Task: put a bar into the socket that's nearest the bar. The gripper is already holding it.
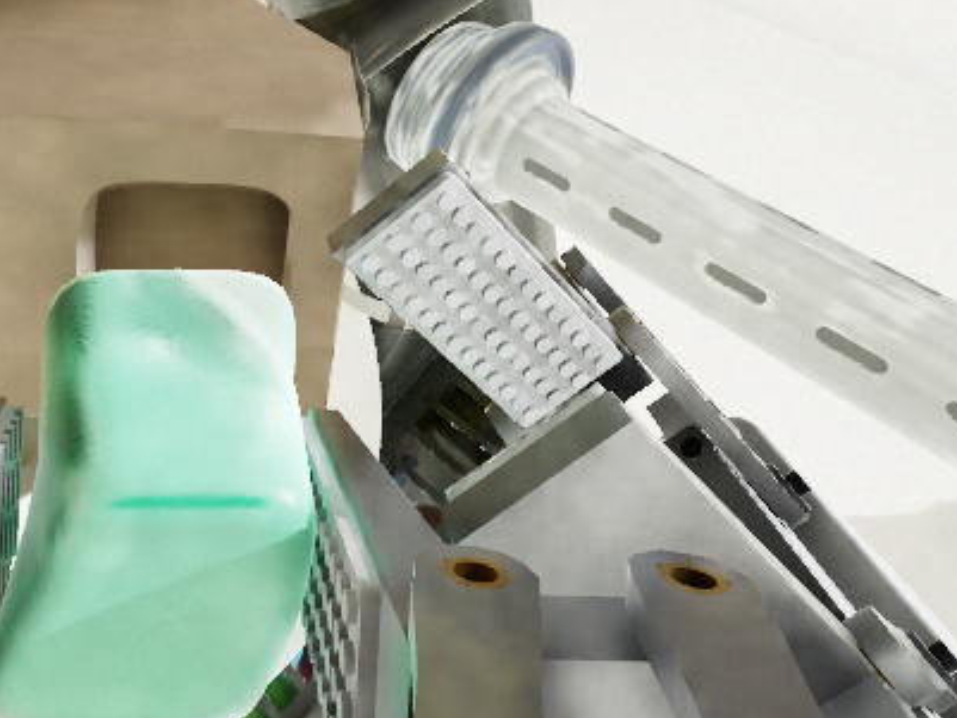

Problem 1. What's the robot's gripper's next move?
Tilt the bar's rear end 3 degrees left and 4 degrees farther from the camera, pivoting on its leading end. Move the bar 2 mm farther from the camera. Then slide it straight in.
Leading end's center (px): x=165, y=390
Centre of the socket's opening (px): x=181, y=288
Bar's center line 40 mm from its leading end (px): x=151, y=603
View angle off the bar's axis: 39 degrees
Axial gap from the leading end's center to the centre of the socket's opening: 29 mm
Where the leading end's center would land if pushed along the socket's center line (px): x=181, y=281
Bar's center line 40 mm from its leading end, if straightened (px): x=132, y=616
